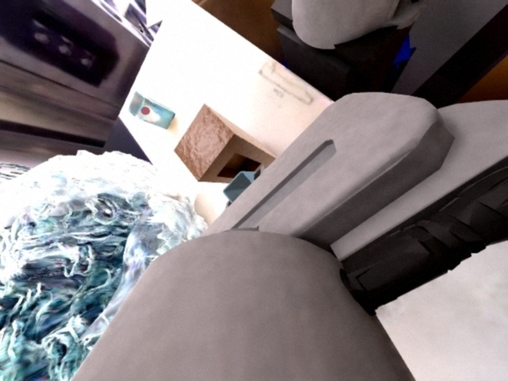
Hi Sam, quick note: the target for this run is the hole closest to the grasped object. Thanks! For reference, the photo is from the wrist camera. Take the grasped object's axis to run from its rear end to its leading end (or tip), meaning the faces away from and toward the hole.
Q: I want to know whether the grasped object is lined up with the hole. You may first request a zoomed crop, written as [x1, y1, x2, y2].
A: [160, 120, 280, 240]
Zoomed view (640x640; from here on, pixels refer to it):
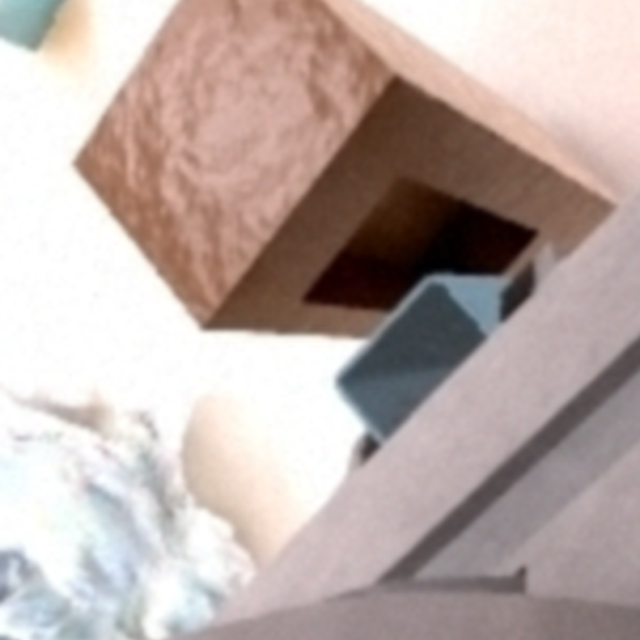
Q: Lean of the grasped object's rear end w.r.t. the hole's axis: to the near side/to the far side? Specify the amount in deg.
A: 6 degrees to the far side
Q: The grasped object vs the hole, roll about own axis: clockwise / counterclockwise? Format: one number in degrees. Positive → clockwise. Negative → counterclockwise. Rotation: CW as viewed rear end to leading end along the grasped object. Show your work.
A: Across its leading end, its midline runs from (411, 366) to (502, 272)
Matched to the hole, that would run from (411, 366) to (502, 272)
So it's rolled about 0°
Answer: 0
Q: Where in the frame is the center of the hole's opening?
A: (436, 261)
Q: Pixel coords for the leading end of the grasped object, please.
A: (455, 320)
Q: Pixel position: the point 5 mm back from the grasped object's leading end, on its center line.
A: (470, 337)
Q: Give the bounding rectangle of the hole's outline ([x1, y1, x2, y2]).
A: [299, 175, 541, 320]
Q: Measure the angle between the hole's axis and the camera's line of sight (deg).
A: 65
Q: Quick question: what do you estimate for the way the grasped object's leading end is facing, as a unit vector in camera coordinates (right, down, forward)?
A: [-0.65, -0.74, 0.17]
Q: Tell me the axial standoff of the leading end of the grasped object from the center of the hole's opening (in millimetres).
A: 13.9
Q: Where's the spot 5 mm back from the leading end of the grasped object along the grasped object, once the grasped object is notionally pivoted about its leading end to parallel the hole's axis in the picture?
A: (470, 337)
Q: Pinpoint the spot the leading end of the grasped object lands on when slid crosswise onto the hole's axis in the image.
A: (477, 305)
